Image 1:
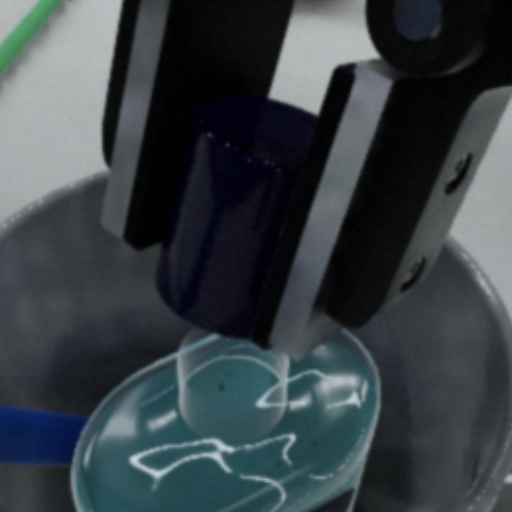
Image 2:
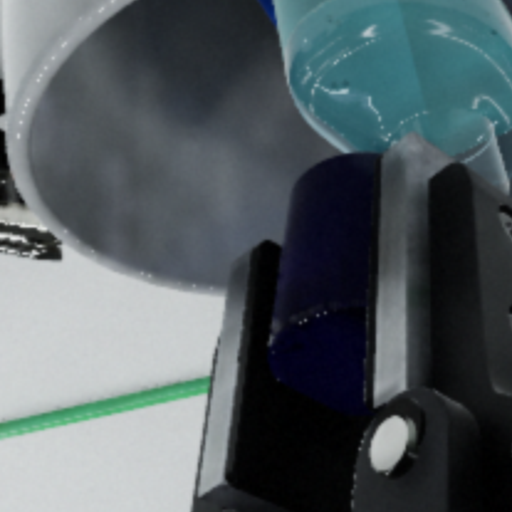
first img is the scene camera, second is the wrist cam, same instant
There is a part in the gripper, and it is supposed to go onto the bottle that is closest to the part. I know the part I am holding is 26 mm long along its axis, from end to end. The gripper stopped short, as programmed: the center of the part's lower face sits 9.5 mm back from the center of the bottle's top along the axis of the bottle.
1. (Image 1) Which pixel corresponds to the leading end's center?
(230, 292)

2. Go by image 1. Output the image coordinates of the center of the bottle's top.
(231, 397)

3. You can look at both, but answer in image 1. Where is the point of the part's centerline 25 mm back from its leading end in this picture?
(278, 139)

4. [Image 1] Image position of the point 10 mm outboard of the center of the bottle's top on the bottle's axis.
(231, 354)

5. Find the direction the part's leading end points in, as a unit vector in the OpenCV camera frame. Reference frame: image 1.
[-0.32, 0.81, 0.50]

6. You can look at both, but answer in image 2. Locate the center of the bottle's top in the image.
(440, 142)

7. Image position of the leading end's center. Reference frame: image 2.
(369, 210)

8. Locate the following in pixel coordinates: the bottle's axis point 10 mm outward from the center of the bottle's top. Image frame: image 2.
(454, 201)

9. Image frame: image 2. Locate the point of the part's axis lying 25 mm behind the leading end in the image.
(363, 357)

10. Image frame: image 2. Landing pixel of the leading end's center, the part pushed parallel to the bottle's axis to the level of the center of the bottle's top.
(357, 152)

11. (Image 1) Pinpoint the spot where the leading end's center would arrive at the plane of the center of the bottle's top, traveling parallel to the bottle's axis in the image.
(230, 333)

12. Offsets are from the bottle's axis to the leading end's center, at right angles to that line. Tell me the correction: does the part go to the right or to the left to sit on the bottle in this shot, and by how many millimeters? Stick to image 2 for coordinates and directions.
To the right, 12 millimeters

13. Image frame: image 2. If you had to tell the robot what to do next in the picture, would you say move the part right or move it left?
I'd say move it right.

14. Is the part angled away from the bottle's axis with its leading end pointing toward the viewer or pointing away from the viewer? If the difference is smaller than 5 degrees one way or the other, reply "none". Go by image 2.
away

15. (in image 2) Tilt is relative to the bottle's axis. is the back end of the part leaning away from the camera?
no

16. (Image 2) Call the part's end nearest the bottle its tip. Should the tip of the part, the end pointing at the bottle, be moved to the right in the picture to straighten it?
No

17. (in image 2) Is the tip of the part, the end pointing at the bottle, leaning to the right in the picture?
Yes

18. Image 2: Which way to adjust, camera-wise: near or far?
Far.
